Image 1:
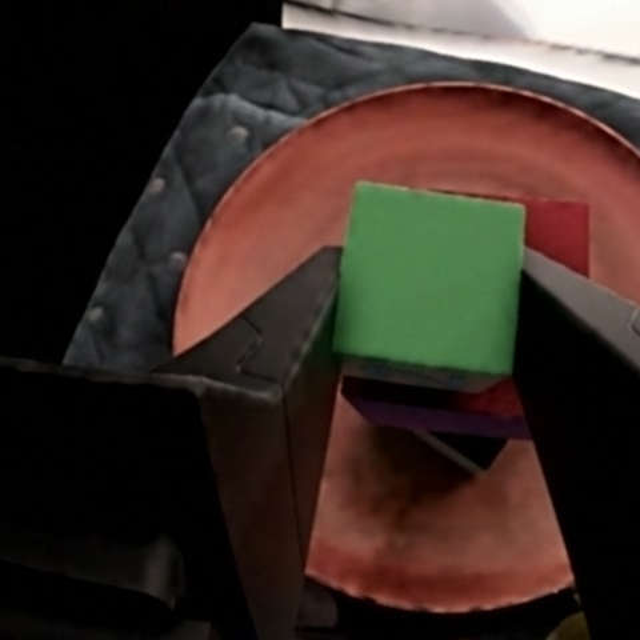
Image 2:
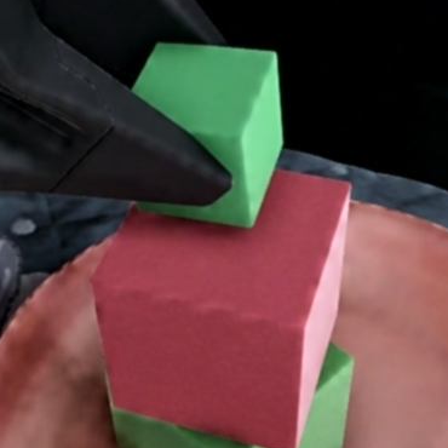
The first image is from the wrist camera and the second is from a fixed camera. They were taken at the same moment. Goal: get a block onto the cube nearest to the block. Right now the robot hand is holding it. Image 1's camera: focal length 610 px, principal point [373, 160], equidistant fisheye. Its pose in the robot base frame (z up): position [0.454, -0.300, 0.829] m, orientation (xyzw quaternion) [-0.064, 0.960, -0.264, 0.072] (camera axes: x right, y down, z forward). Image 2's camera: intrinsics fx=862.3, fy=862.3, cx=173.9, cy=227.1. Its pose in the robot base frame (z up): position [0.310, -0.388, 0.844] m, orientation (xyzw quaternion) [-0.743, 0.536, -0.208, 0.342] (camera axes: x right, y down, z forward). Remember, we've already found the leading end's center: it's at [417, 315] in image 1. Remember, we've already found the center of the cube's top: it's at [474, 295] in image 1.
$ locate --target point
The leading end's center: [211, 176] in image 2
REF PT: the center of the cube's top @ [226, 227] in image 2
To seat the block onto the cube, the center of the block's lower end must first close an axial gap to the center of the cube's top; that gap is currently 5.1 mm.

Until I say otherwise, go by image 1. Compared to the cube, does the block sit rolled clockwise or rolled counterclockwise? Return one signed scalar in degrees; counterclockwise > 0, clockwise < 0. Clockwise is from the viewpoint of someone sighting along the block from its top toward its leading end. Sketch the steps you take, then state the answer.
Across its leading end, its midline runs from [346, 304] to [487, 324]
Matched to the cube, that would run from [346, 304] to [487, 324]
So it's rolled about 0°
Answer: 0
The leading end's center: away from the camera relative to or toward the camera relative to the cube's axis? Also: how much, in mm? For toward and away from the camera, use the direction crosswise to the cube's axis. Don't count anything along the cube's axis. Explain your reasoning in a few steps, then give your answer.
Image 1: leading end at [417, 315], cube at [474, 295]
Image 2: leading end at [211, 176], cube at [226, 227]
Let g be the gap along the axis, d the offset away from image 1's camera, and s the offset to the right in image 1
s ≈ -11.8 mm
In image 1 it looks -5.6 mm out along the axis: 0.32 g + 0.94 d + 0.13 s = -5.6
In image 2 it looks 12.4 mm out along the axis: 0.73 g - 0.15 d - 0.66 s = 12.4
Solving: g = 5.1 mm, d = -6.1 mm
Answer: 6.1 mm toward
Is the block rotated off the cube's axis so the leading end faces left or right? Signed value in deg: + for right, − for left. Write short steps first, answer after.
Leading end at [417, 315]
20 mm back along its center line: [426, 289]
If it were straight, that would be at [412, 281]
The difference has a component of 13.9 px right
At about 5.87 px/mm, that's 13.9 / 5.87 = 2.4 mm
Its top leans asin(2.4 / 20) = 7° that way, so its leading end points left
Answer: -7
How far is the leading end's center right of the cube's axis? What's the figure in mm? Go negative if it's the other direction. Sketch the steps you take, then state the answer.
Leading end at [417, 315], cube at [474, 295]
Gap along the axis ≈ 5.1 mm
Pushed straight on, it lands at [417, 321]
Its miss has a component of 55.9 px left
Scale that way ≈ 4.76 px/mm
Offset = 55.9 / 4.76 = 11.7 mm
Answer: -11.7
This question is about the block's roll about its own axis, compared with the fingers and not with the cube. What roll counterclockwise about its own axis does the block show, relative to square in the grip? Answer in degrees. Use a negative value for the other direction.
-9
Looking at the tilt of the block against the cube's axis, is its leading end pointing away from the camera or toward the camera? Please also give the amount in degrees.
4 degrees away
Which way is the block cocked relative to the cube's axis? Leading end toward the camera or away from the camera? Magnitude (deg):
4 degrees away
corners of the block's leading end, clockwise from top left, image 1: [357, 238], [493, 257], [479, 394], [334, 373]
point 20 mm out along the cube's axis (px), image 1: [479, 260]
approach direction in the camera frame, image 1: [0.10, 0.52, 0.85]
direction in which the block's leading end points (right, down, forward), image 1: [-0.01, 0.46, 0.89]
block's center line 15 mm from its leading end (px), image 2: [204, 131]
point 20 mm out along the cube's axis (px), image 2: [224, 161]
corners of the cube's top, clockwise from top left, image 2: [164, 147], [352, 180], [305, 328], [87, 278]
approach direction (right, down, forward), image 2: [0.06, 0.73, 0.68]
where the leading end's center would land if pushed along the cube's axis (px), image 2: [212, 192]
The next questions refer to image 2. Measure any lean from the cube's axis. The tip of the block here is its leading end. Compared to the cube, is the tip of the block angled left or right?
Right.
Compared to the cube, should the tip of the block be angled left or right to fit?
Left.
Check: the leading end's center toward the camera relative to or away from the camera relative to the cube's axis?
away
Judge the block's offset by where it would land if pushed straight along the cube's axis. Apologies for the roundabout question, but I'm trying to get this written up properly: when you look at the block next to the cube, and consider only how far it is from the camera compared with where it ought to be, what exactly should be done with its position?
Move it closer to the camera
